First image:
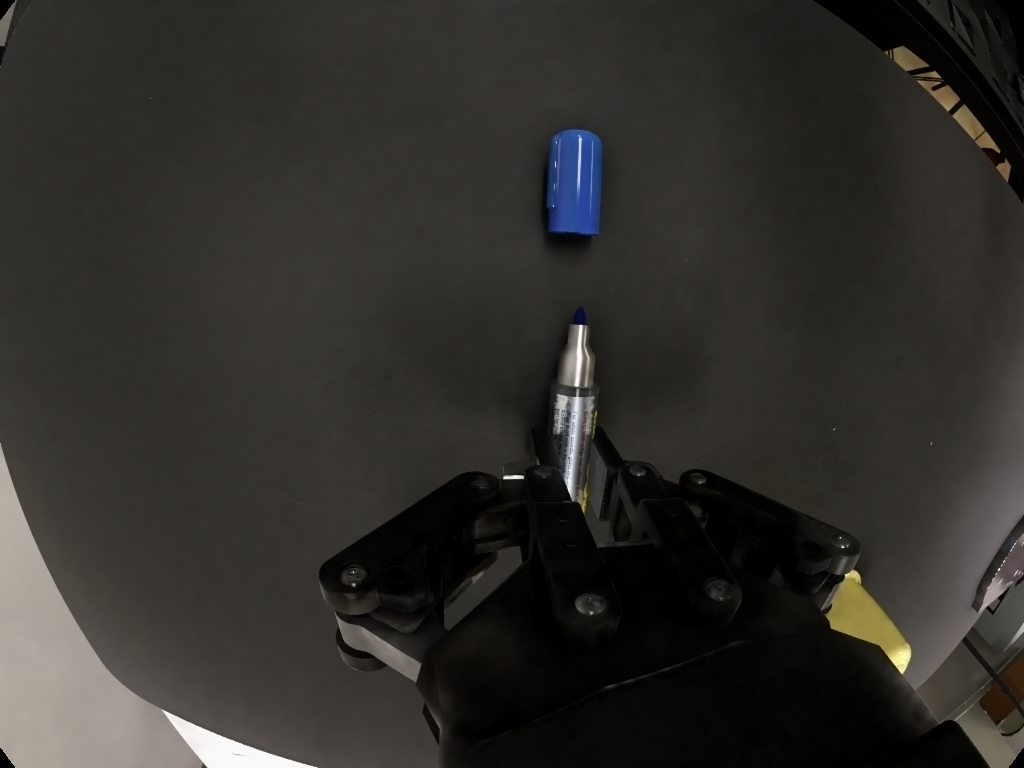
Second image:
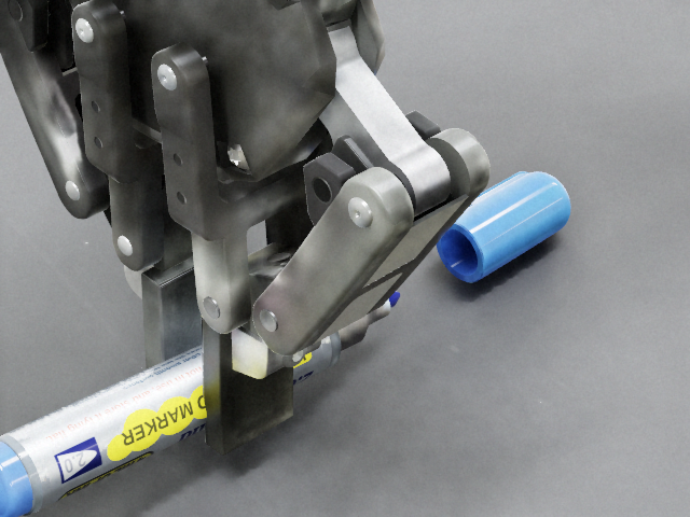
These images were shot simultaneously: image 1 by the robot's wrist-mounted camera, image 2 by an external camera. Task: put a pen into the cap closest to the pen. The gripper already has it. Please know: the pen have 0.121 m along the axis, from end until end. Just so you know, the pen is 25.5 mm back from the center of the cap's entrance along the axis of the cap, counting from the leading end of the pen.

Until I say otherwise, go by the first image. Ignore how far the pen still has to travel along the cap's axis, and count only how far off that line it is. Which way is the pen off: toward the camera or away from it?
Toward the camera, 2 mm.
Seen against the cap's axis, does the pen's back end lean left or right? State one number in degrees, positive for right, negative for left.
0
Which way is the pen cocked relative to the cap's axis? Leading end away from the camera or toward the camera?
Away
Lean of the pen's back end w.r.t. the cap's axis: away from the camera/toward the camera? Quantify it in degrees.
Toward, 6°
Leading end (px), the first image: (580, 306)
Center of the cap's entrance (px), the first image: (573, 233)
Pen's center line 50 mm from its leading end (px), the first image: (569, 440)
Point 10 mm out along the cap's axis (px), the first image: (571, 261)
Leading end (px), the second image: (399, 294)
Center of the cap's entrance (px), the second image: (459, 252)
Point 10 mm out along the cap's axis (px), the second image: (431, 268)
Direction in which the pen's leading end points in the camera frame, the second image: [0.74, -0.33, 0.59]
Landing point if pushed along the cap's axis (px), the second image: (470, 251)
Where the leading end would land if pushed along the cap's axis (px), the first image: (585, 234)
